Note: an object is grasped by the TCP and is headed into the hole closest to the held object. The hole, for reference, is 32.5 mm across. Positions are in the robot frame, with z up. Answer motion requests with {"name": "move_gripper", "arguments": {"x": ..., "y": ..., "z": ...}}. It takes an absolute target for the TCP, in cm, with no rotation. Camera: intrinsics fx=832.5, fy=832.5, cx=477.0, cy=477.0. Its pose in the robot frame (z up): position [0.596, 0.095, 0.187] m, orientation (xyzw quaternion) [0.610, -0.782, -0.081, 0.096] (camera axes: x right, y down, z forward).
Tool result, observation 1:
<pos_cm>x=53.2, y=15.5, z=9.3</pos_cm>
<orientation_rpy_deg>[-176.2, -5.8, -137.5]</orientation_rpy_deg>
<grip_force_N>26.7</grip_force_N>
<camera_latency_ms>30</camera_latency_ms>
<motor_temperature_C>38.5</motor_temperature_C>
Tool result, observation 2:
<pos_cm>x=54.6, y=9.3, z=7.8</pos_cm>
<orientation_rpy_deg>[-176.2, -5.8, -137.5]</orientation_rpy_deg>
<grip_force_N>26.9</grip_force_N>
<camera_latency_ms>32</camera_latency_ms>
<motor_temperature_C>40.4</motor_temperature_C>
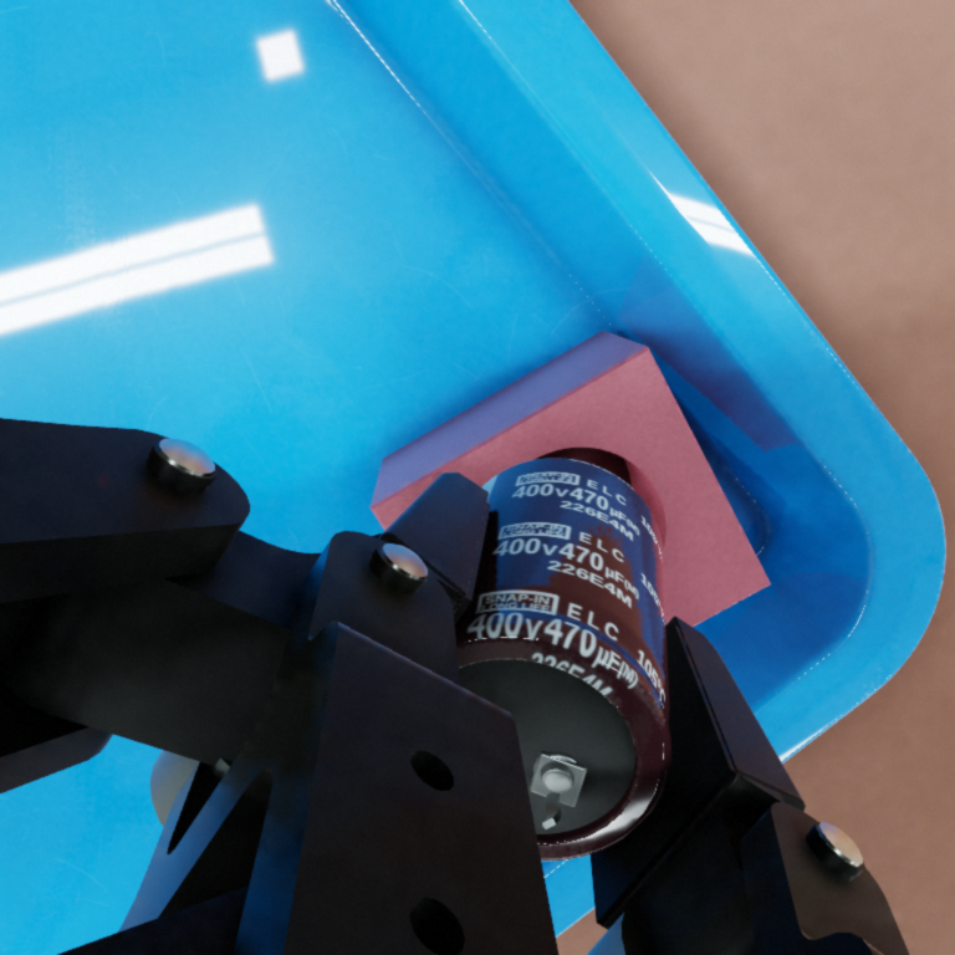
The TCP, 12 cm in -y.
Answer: {"name": "move_gripper", "arguments": {"x": 54.6, "y": -2.7, "z": 7.8}}
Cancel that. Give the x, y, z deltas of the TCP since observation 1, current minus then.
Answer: x=1.4, y=-6.2, z=-1.5
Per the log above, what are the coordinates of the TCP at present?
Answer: x=54.6, y=9.3, z=7.8
